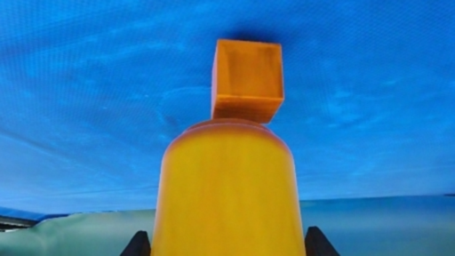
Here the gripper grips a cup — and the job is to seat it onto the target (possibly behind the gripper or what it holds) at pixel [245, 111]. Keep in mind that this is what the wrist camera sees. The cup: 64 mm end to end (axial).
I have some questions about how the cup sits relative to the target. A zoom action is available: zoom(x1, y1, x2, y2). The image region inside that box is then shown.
zoom(120, 6, 370, 256)
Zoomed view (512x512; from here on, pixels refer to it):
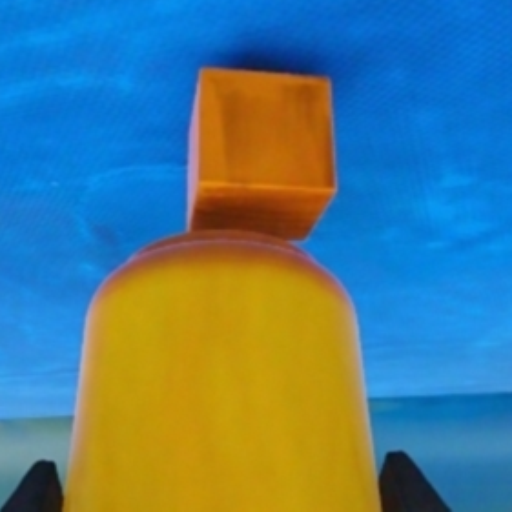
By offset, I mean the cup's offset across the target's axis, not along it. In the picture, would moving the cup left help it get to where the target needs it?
No
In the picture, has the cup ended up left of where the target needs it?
Yes
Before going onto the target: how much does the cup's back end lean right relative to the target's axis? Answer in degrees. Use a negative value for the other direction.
0
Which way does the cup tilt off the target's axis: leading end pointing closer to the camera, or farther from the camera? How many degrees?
Farther, 9°
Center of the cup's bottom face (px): [221, 281]
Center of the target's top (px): [257, 216]
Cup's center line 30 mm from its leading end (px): [221, 436]
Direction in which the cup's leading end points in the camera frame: [0.00, -0.86, 0.51]
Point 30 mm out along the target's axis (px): [259, 369]
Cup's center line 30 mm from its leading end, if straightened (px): [221, 442]
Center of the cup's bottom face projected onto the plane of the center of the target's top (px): [221, 221]
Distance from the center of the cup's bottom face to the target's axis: 7 mm
